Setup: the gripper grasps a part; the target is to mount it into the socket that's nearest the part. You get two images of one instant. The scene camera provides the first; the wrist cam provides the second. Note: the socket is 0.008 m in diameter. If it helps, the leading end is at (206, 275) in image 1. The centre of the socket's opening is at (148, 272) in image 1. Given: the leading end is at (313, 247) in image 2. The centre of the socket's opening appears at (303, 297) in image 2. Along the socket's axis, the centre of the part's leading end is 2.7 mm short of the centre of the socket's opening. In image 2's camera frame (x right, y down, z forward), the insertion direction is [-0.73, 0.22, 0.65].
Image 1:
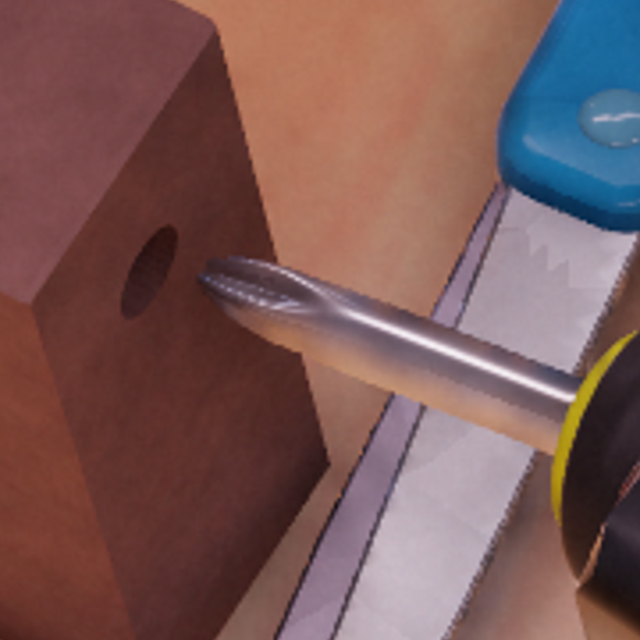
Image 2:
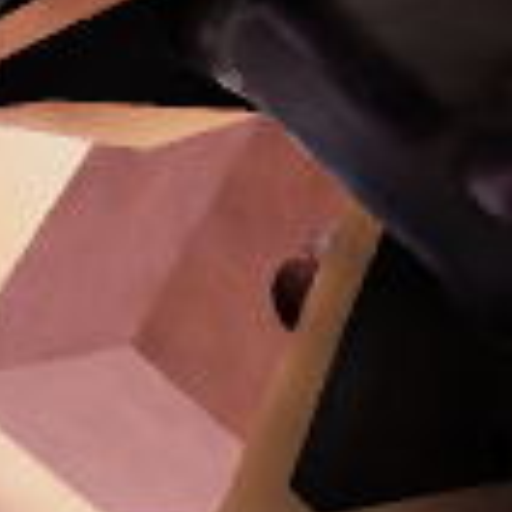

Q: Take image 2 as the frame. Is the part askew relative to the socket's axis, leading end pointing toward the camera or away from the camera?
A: Away
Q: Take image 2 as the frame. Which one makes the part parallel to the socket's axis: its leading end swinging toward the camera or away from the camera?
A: Toward
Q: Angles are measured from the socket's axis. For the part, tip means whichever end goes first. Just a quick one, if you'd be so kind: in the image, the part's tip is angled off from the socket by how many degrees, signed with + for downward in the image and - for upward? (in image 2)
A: -6°
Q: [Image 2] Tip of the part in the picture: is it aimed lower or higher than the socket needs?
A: higher
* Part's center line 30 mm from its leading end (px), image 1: (535, 406)
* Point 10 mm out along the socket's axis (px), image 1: (260, 328)
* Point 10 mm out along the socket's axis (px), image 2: (370, 283)
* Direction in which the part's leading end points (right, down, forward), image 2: [-0.65, 0.10, 0.75]
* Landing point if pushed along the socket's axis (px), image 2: (296, 251)
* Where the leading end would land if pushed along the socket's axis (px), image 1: (176, 260)
